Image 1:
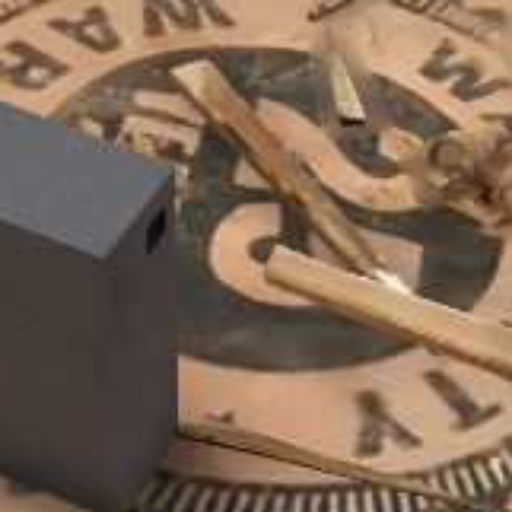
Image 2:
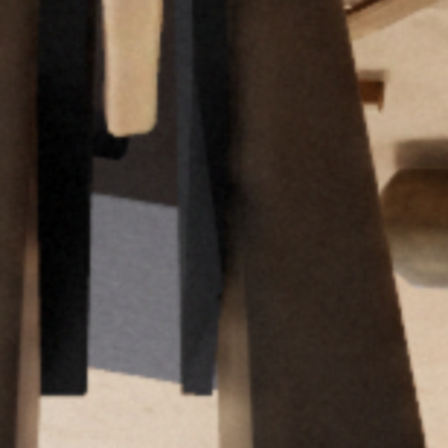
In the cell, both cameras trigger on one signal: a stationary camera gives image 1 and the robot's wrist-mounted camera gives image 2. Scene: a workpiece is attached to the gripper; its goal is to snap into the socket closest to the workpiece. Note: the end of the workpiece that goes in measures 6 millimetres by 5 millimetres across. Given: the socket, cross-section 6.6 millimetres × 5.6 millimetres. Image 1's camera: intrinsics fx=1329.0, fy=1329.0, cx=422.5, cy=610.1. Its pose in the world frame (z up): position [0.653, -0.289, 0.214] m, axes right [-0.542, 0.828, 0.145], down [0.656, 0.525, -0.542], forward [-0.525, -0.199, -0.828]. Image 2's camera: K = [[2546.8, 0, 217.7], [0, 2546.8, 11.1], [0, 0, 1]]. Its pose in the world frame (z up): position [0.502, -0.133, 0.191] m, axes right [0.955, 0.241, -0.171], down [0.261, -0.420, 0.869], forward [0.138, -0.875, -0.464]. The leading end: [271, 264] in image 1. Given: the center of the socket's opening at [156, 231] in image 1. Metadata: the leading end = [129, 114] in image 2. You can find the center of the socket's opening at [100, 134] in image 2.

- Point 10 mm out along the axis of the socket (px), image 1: [217, 253]
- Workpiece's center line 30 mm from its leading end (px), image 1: [466, 337]
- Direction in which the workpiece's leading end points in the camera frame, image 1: [-0.92, -0.37, 0.09]
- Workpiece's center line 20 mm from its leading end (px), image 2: [130, 27]
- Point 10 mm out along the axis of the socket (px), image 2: [98, 95]
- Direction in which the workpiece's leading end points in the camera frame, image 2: [-0.03, 0.46, 0.89]
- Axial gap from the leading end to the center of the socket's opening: 20.7 mm
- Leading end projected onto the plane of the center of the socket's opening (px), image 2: [131, 195]
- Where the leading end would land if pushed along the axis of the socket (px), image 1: [140, 214]

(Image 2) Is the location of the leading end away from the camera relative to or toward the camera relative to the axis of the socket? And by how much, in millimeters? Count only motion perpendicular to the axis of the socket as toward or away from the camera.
Toward, 7.6 mm

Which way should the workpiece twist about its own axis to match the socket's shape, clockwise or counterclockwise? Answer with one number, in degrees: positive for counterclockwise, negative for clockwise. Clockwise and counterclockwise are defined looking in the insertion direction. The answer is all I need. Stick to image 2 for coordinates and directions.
-20

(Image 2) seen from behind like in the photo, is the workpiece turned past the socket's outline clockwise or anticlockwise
anticlockwise

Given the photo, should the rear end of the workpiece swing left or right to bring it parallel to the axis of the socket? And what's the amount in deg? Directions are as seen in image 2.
Left, 1°

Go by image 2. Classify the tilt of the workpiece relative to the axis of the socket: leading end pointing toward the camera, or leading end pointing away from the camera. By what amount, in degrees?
Away, 1°

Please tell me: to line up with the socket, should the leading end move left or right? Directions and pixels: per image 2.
Left

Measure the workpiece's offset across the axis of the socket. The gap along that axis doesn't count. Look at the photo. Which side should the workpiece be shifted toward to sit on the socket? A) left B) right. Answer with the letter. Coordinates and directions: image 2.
A
